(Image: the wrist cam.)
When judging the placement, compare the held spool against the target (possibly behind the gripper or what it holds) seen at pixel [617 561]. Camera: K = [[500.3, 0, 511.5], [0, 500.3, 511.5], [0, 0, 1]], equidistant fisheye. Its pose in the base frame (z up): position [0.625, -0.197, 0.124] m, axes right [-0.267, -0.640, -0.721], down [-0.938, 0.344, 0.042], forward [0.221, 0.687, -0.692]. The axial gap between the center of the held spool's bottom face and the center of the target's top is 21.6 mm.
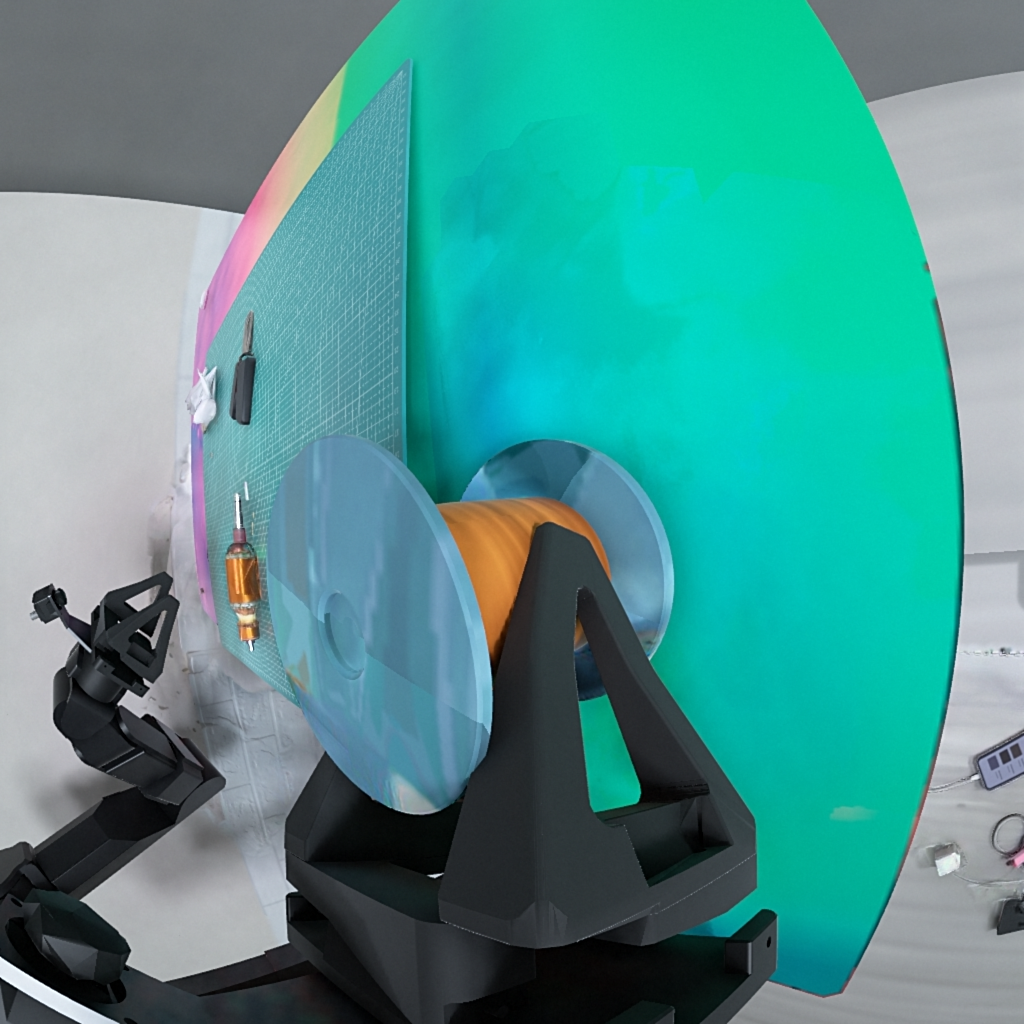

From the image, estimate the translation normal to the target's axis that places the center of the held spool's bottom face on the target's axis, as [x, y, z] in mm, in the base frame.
[-1.6, -7.3, 0.0]

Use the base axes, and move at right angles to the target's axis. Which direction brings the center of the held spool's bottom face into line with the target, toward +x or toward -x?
-x

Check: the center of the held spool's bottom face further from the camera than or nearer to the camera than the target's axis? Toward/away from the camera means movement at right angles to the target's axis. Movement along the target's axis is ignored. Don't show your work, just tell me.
further

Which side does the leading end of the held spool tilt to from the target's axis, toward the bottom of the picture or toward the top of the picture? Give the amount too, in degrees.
up, 3.7°

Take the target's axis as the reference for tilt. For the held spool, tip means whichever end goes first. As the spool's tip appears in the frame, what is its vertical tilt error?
Tip tilted up

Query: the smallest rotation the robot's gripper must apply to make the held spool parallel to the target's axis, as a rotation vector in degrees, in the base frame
[-4, 4, 0]

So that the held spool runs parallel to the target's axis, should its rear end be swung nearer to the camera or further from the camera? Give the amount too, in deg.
further, 4.4°

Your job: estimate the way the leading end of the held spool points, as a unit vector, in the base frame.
[0.07, 0.07, -0.99]
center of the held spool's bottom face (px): (552, 572)
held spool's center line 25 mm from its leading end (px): (491, 590)
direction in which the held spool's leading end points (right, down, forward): [0.65, -0.09, 0.75]
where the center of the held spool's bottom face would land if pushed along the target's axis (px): (597, 563)
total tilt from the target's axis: 5.8°
